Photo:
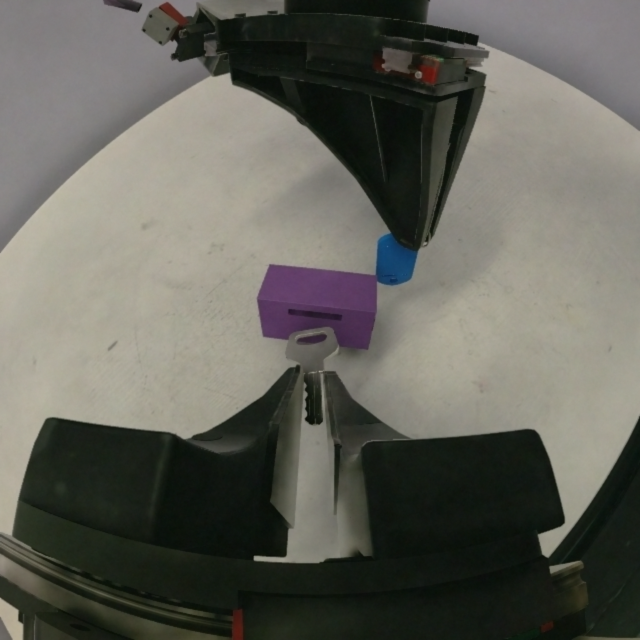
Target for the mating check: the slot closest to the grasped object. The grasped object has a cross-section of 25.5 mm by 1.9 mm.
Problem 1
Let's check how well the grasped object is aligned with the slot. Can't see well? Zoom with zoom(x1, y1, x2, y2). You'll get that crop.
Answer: zoom(220, 270, 440, 490)
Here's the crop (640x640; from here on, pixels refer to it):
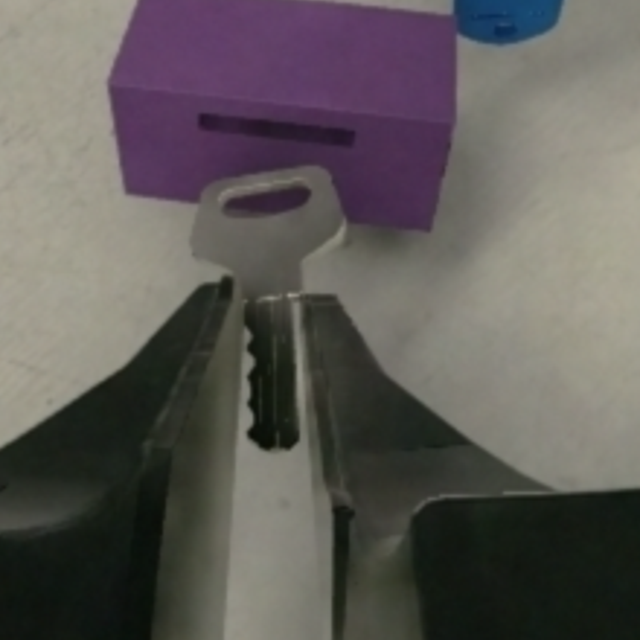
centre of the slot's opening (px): (276, 130)
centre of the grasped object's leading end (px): (265, 175)
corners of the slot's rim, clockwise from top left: (197, 112), (356, 130), (354, 147), (199, 129)
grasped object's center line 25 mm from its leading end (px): (268, 300)
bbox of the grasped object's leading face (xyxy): [205, 162, 326, 188]
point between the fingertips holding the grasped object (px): (267, 282)
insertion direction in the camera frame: [0.13, -0.74, 0.66]
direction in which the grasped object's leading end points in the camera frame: [-0.03, -0.74, 0.68]
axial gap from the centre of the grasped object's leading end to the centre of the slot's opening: 12.4 mm
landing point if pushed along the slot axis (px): (276, 122)
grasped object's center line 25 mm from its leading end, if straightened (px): (241, 300)
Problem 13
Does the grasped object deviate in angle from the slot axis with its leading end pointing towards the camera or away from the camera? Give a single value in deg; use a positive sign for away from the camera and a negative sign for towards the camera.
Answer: +2
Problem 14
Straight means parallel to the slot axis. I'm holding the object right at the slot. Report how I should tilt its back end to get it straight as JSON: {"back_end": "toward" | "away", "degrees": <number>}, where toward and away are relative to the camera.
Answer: {"back_end": "away", "degrees": 2}
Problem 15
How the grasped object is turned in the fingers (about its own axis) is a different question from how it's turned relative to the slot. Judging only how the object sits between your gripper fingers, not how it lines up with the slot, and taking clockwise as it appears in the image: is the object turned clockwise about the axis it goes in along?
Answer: No
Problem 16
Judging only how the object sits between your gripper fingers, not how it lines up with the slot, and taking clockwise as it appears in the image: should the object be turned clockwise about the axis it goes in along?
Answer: Yes
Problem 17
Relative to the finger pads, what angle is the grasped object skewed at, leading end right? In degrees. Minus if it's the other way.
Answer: -1
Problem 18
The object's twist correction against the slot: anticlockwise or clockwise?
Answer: The twist correction is clockwise.
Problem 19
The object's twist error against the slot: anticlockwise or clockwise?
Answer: The twist error is anticlockwise.
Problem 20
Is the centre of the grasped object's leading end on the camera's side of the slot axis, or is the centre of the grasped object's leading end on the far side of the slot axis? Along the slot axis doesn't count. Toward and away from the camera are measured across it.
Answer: camera's side
